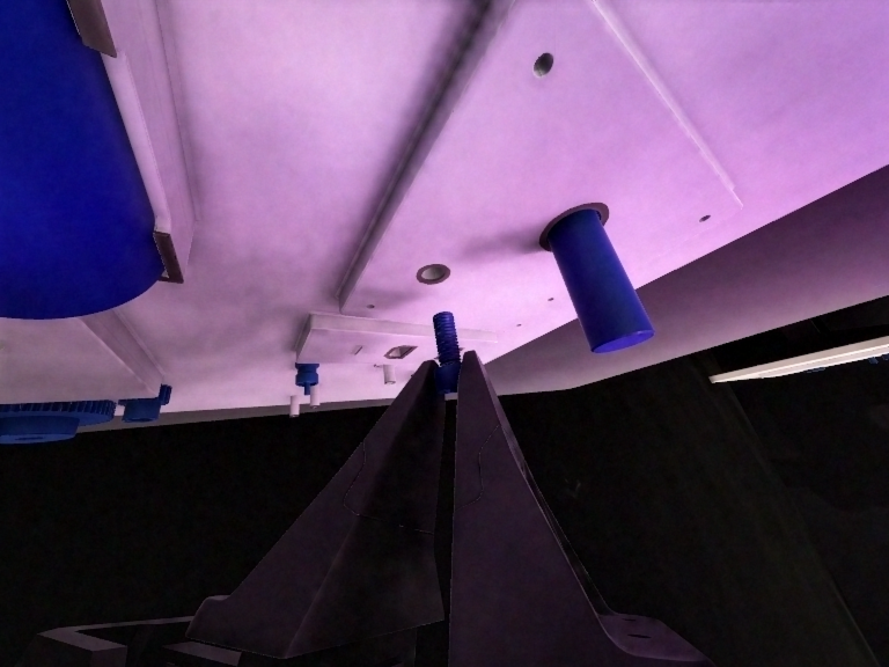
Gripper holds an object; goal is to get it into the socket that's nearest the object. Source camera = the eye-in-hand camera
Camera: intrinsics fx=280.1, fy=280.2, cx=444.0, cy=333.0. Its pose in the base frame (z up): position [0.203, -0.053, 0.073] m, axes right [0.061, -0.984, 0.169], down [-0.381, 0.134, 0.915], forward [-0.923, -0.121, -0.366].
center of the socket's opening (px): [433, 274]
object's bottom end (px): [442, 316]
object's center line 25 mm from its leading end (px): [454, 380]
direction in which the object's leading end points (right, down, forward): [-0.16, -0.93, 0.34]
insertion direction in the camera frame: [-0.17, -0.92, 0.37]
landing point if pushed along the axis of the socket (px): [437, 287]
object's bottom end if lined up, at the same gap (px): [439, 305]
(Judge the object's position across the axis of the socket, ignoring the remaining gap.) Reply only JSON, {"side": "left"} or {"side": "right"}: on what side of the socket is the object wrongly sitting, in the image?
{"side": "right"}
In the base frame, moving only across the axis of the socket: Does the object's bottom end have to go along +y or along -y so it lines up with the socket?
+y
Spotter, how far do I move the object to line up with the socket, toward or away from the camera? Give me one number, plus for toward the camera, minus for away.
+9.4 mm
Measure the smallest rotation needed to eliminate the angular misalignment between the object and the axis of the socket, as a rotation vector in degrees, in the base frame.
[1, 1, 0]
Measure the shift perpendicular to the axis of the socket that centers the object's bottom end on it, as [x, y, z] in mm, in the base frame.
[9.2, 1.9, 0.0]
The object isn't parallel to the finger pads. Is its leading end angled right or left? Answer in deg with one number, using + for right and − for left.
-3
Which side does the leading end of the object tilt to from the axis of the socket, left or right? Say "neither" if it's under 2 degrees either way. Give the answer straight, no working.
neither
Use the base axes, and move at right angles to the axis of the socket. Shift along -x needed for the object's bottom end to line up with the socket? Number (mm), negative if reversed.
-9.2
